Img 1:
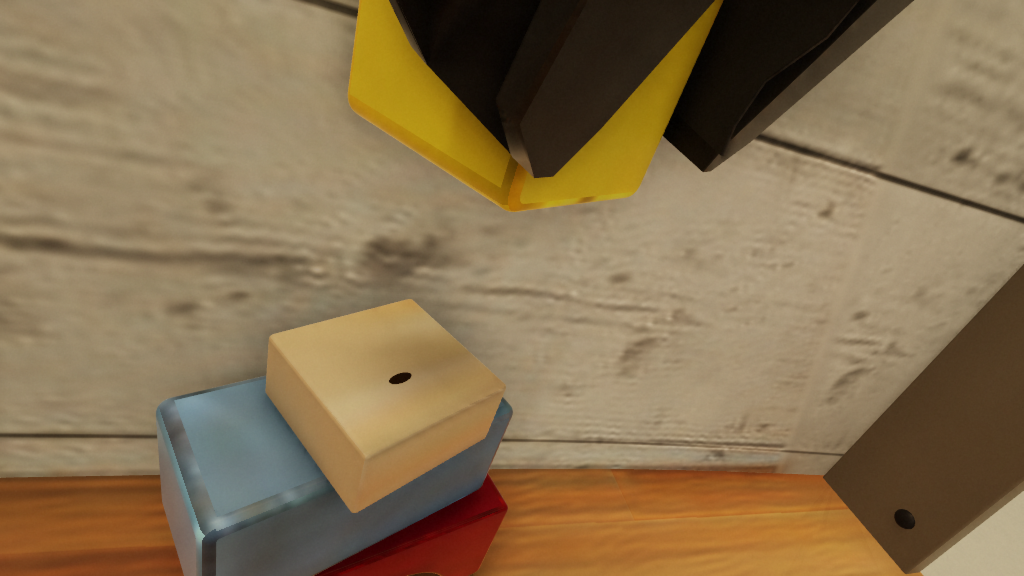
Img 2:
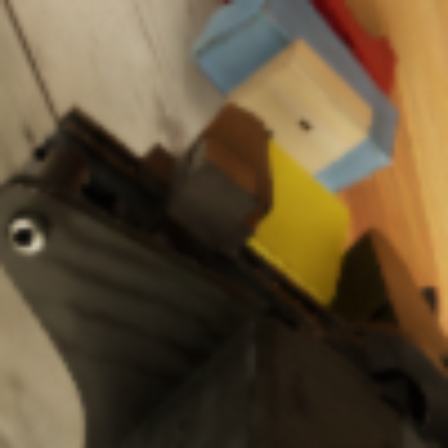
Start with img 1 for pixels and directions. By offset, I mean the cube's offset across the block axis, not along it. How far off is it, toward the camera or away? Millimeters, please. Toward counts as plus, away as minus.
+1.7 mm
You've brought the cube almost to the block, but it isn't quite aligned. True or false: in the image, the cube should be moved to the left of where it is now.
True
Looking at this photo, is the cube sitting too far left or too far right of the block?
It's sitting too far right.
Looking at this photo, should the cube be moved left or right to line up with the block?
It should be moved left.
